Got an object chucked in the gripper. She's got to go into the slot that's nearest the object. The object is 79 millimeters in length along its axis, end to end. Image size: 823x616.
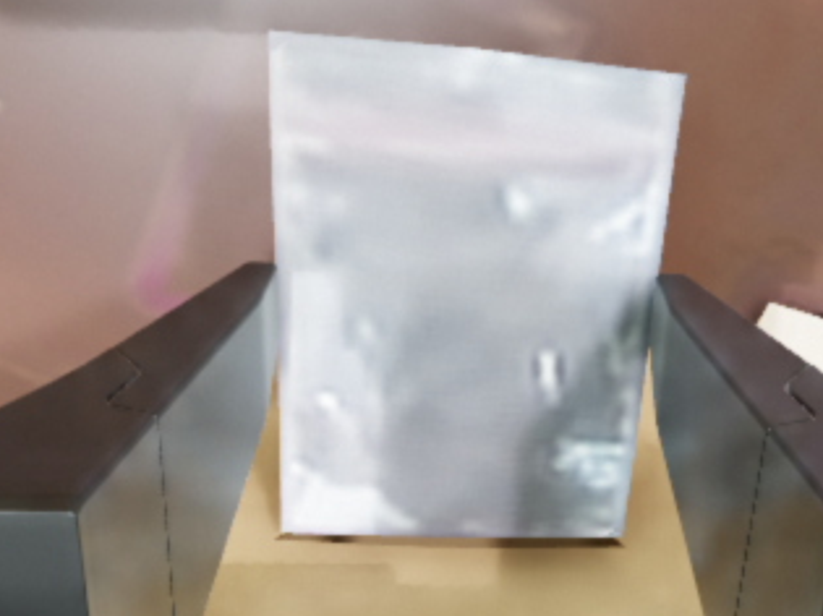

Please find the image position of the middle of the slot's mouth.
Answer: (451, 538)
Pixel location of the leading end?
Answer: (453, 535)
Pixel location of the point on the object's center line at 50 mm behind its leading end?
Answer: (461, 242)
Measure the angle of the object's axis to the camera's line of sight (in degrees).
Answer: 45 degrees
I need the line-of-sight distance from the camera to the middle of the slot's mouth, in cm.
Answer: 23.8 cm
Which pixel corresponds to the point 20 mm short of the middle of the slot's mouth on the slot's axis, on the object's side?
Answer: (456, 431)
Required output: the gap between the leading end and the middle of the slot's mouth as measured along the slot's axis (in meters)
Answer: 0.0036 m
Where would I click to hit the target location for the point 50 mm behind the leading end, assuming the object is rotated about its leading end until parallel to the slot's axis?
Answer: (469, 242)
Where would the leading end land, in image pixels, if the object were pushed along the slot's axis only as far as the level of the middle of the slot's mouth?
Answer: (452, 554)
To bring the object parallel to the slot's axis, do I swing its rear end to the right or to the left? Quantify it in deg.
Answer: Right, 1 degree
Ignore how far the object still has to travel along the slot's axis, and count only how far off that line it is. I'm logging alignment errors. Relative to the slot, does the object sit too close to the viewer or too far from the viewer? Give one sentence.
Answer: It sits too close to the viewer.
